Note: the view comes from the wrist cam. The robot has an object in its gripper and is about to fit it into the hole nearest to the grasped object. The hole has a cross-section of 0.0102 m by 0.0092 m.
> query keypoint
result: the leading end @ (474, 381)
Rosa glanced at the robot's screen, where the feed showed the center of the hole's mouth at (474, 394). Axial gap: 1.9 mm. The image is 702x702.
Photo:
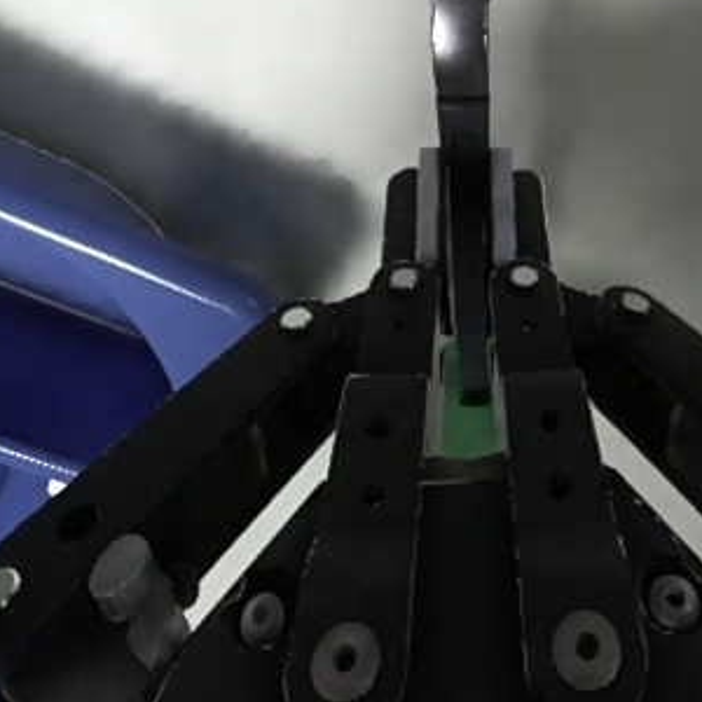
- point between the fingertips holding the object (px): (465, 178)
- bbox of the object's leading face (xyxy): [460, 370, 487, 392]
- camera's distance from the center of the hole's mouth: 23.8 cm
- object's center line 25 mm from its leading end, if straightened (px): (471, 319)
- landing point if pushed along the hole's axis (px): (474, 386)
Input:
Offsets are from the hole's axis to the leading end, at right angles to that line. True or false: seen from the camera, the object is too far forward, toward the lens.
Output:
False
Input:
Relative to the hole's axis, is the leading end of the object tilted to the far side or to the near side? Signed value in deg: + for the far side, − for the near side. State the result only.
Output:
12
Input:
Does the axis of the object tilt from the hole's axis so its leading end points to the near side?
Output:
no
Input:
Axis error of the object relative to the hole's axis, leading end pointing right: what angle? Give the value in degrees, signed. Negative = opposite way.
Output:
0
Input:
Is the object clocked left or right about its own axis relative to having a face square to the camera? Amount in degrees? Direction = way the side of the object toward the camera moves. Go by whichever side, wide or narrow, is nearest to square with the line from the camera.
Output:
3 degrees left
